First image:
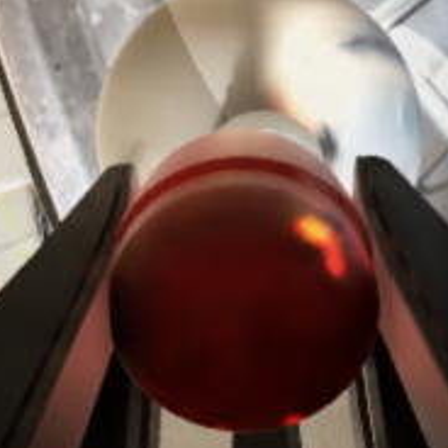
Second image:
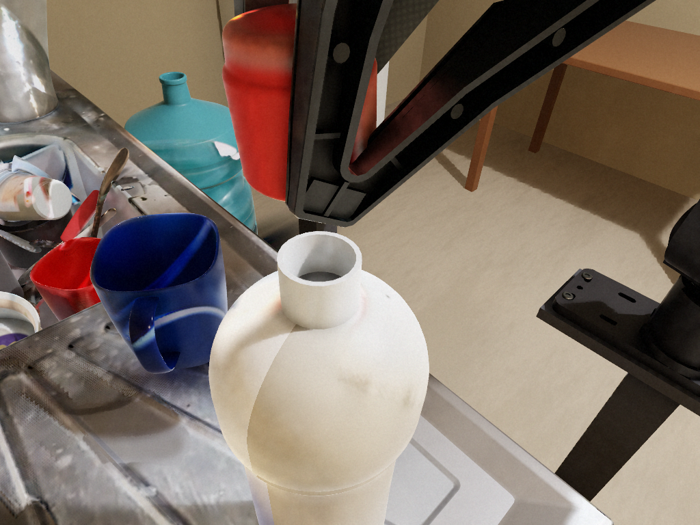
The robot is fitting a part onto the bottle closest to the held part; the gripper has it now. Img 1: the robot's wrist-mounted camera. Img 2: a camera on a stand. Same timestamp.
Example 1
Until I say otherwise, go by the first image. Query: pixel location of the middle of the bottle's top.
(265, 196)

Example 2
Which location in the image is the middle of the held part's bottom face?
(243, 236)

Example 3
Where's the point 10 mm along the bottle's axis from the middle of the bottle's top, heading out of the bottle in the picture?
(266, 215)

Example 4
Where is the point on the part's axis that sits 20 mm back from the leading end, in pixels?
(243, 287)

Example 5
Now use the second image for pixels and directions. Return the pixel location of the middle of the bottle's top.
(319, 256)

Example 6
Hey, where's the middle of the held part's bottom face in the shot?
(310, 169)

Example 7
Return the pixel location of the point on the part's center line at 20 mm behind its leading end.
(300, 74)

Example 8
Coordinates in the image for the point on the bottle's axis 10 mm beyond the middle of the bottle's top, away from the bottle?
(319, 225)

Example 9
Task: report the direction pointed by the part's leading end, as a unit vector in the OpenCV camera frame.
[0.03, 0.74, 0.68]

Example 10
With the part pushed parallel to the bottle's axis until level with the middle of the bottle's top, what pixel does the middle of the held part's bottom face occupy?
(313, 267)

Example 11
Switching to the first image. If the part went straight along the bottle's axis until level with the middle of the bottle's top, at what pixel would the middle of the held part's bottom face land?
(243, 177)

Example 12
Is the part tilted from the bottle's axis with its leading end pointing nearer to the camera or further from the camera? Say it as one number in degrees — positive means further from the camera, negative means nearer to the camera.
4.1

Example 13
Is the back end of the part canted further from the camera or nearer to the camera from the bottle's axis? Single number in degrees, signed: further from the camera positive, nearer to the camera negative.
-4.1

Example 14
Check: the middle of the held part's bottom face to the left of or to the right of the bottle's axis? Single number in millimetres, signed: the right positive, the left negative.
-3.3

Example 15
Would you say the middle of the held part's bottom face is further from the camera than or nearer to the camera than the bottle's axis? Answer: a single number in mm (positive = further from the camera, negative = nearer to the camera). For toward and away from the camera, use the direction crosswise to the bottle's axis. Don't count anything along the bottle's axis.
-3.3
